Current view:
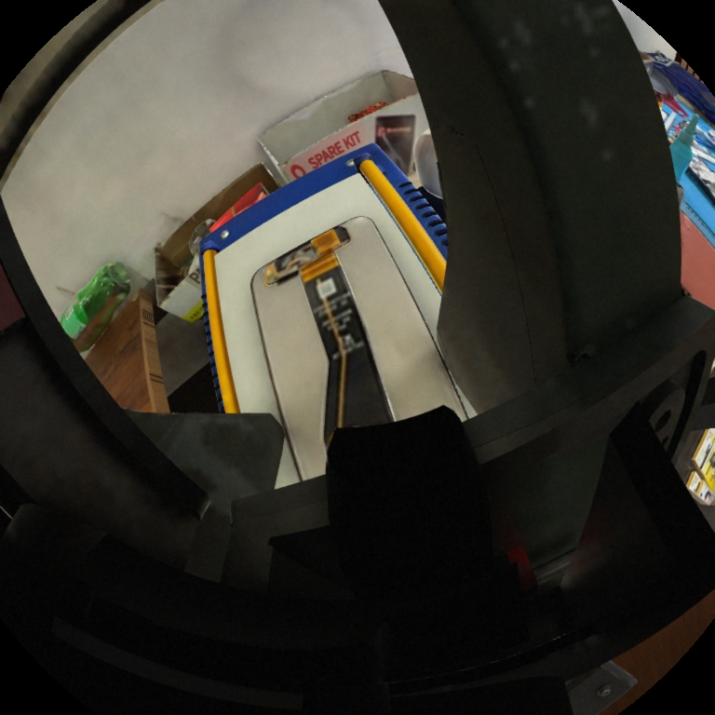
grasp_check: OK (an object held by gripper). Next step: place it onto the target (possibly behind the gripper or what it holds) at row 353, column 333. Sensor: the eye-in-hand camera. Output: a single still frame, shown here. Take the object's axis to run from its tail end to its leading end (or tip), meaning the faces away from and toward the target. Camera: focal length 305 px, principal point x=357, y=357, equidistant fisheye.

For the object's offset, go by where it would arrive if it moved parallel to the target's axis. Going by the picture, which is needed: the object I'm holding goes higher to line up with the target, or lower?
higher
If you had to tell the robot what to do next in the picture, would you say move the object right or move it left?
I'd say move it left.
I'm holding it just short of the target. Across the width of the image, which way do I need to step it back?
To the left.
